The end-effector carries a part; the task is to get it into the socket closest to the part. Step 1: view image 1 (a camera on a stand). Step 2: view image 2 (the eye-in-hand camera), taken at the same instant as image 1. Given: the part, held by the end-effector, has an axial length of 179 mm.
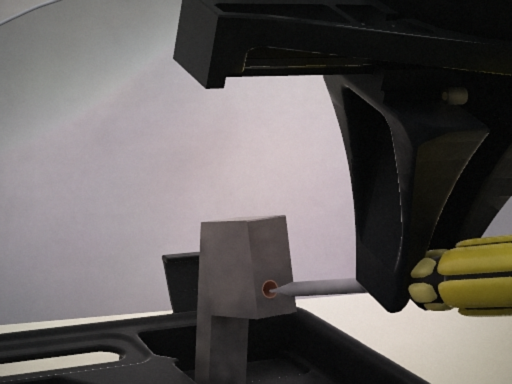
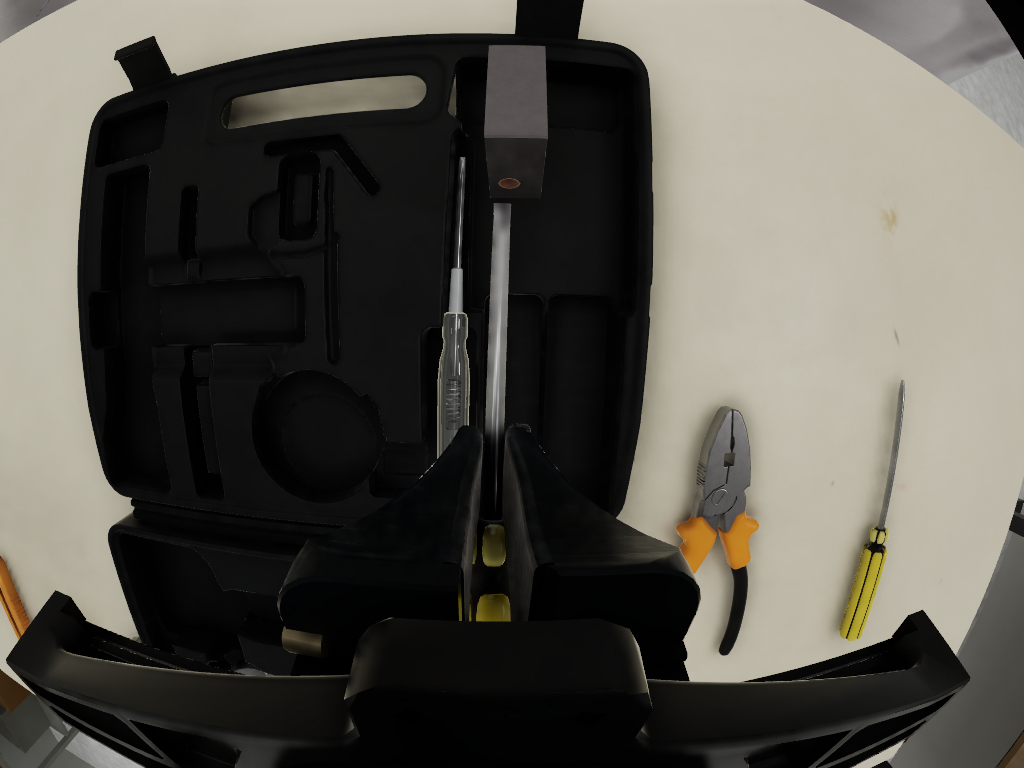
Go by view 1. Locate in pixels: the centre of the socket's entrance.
[270, 289]
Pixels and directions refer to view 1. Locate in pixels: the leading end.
[275, 290]
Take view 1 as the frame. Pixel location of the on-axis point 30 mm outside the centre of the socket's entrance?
[315, 291]
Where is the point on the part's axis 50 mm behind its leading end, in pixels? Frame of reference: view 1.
[352, 285]
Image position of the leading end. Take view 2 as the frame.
[502, 204]
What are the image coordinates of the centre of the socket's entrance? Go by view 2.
[509, 183]
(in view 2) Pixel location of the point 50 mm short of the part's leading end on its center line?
[496, 368]
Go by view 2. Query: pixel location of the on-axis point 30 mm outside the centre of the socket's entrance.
[507, 275]
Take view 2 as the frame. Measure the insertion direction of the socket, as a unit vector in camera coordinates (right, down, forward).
[0.01, -1.00, 0.09]
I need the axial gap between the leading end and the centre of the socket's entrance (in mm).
7.2 mm
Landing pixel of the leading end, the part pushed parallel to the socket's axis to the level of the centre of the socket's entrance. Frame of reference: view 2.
[502, 183]
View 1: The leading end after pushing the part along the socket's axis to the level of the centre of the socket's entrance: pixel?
[265, 289]
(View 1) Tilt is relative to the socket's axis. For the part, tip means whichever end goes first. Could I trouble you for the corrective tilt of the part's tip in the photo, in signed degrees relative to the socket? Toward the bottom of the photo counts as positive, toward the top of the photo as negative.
-3°
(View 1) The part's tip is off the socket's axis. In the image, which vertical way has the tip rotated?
Down
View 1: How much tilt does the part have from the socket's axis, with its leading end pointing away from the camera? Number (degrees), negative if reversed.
+1
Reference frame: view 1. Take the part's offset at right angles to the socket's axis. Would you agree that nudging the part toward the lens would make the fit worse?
Yes
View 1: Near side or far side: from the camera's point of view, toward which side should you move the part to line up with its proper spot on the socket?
Far side
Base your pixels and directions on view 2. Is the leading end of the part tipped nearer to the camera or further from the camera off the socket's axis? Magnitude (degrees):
Further, 3 deg
